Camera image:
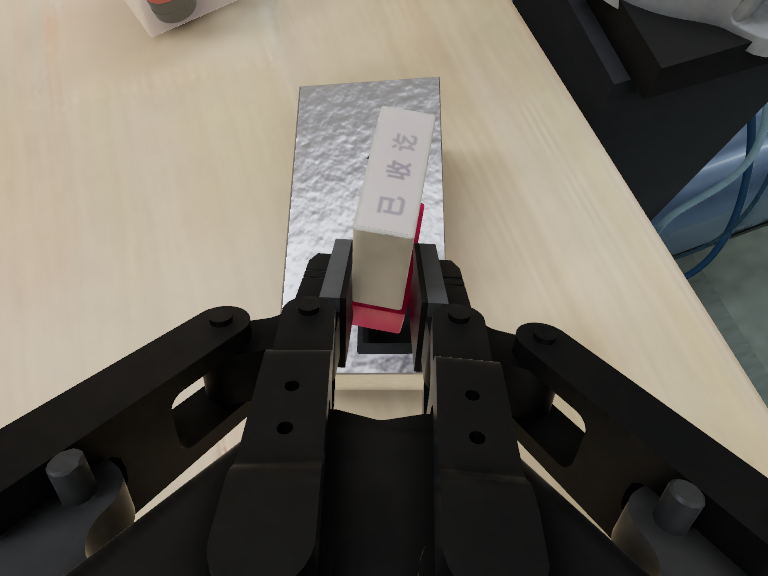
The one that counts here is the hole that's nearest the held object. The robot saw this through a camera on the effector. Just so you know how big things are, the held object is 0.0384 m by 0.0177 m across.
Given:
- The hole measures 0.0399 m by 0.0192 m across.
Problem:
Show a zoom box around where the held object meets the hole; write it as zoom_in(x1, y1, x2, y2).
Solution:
zoom_in(190, 180, 470, 460)
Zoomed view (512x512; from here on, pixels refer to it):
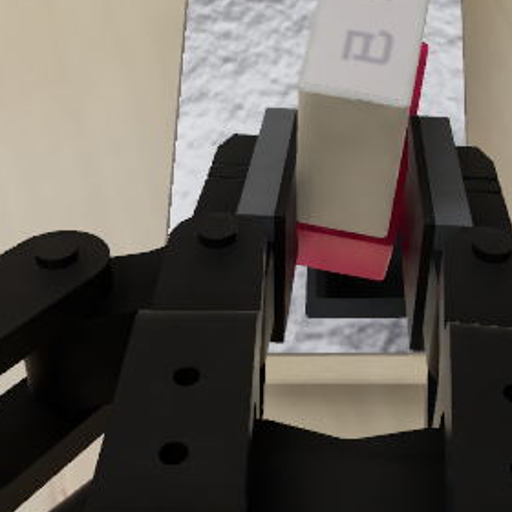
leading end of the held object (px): (355, 178)
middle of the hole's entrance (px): (362, 205)
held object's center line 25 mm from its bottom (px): (361, 122)
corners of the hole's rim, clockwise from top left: (319, 119), (407, 117), (408, 297), (315, 298)
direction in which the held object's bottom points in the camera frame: [-0.04, 0.35, 0.94]
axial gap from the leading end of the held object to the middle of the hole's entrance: 16.7 mm
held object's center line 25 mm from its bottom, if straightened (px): (339, 128)
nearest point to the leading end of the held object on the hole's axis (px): (354, 179)
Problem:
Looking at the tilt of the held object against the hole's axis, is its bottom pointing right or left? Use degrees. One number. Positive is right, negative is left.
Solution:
-9
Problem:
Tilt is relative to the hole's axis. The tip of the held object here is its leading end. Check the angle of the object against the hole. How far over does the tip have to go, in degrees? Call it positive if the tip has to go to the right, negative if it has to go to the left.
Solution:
+9°
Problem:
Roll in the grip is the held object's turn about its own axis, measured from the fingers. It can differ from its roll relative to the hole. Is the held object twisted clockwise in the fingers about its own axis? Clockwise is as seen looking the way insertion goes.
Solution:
yes
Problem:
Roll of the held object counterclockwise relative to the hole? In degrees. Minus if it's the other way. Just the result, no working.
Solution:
-10
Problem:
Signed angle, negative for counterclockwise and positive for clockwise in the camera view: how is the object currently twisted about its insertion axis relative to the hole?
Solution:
10°
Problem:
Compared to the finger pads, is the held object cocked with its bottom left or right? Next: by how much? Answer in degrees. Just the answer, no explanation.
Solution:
1° left
